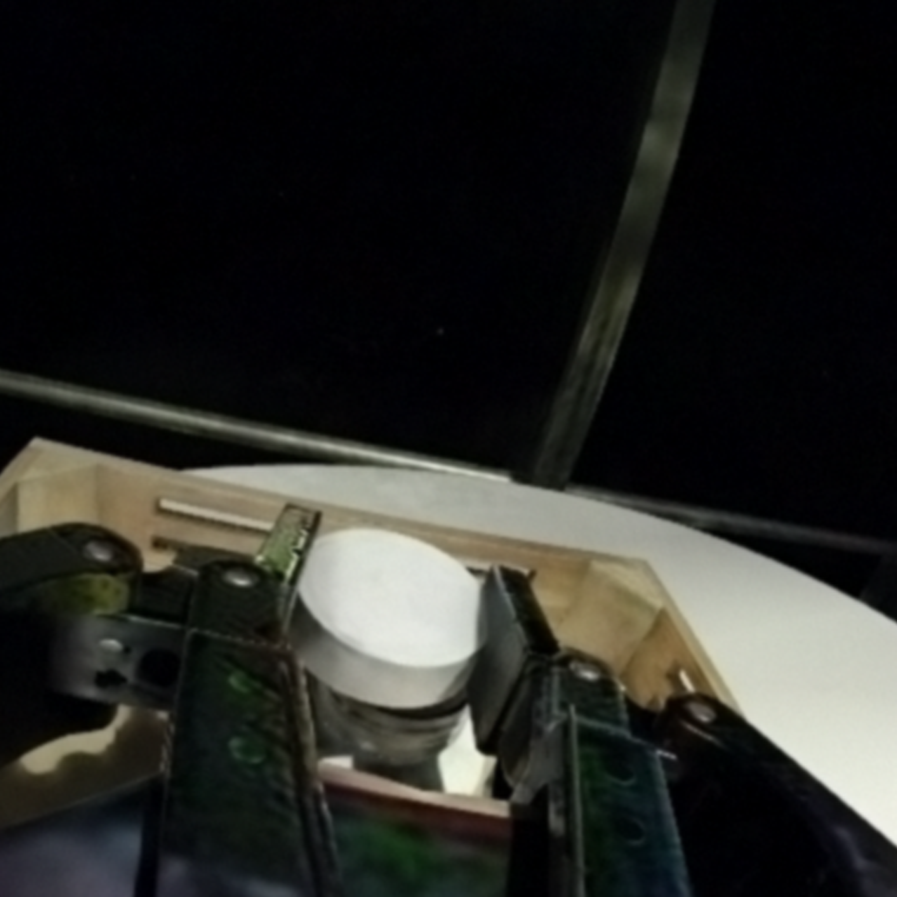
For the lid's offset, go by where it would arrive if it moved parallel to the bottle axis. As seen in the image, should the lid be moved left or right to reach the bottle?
Right

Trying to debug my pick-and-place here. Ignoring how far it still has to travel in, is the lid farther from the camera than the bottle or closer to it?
Closer

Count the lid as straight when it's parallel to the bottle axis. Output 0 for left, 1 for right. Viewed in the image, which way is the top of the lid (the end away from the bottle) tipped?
1
